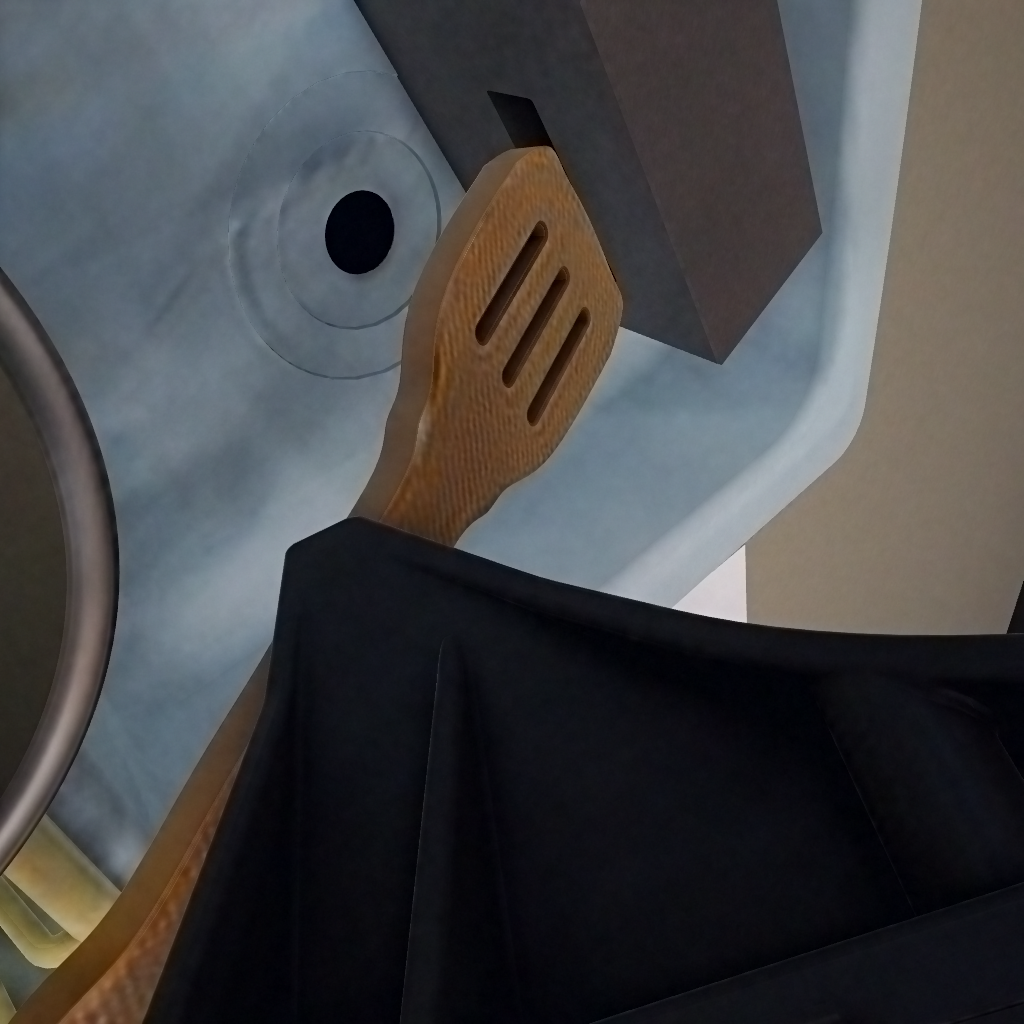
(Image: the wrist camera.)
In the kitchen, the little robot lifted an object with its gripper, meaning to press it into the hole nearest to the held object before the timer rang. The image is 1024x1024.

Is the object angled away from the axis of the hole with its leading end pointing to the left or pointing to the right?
left
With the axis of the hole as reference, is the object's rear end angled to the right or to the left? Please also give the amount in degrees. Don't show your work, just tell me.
7 degrees right
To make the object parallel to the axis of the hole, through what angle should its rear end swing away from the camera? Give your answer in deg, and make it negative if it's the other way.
16
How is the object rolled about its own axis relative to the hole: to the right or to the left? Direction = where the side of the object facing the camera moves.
left
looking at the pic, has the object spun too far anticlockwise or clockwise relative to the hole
anticlockwise
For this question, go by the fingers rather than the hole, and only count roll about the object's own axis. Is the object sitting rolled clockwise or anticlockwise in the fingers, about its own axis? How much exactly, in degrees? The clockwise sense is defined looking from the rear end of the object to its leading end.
1 degree clockwise
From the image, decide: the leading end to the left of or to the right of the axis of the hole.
right
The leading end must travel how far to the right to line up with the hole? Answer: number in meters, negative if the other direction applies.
-0.0070
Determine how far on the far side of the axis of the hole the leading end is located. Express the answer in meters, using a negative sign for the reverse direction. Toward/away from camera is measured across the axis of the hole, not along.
-0.0227
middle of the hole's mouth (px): (557, 194)
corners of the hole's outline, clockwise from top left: (485, 89), (531, 99), (617, 282), (577, 268)
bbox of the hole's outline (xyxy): [485, 89, 617, 282]
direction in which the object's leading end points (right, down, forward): [0.42, -0.82, 0.39]
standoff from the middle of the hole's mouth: 0.0130 m
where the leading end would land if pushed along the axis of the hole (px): (619, 175)
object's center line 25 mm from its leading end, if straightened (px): (492, 331)
